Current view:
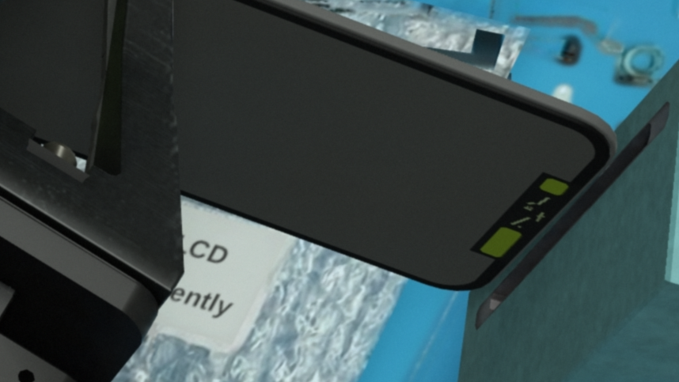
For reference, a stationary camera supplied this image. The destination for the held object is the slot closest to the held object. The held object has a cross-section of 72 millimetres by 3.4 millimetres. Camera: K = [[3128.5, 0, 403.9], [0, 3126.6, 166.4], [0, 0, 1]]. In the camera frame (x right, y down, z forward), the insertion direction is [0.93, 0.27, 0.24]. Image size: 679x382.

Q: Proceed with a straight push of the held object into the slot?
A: Not yet. Tilt the held object's back end 4° down in the image, pivoting on its leading end. Then slide it straight in.

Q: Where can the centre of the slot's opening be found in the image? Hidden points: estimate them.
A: (565, 223)

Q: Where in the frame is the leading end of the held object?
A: (551, 220)

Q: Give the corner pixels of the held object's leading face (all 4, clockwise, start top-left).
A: (625, 137), (622, 155), (484, 295), (487, 279)

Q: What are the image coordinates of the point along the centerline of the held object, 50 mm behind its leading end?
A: (286, 121)

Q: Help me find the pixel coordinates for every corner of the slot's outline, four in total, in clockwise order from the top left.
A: (651, 120), (649, 142), (488, 315), (491, 295)

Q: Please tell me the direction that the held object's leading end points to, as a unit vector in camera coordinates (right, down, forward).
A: [0.92, 0.34, 0.21]

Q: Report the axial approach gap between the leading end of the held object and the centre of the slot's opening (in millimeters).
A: 2.6 mm

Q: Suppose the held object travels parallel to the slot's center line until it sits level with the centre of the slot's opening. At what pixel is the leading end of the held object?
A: (565, 224)
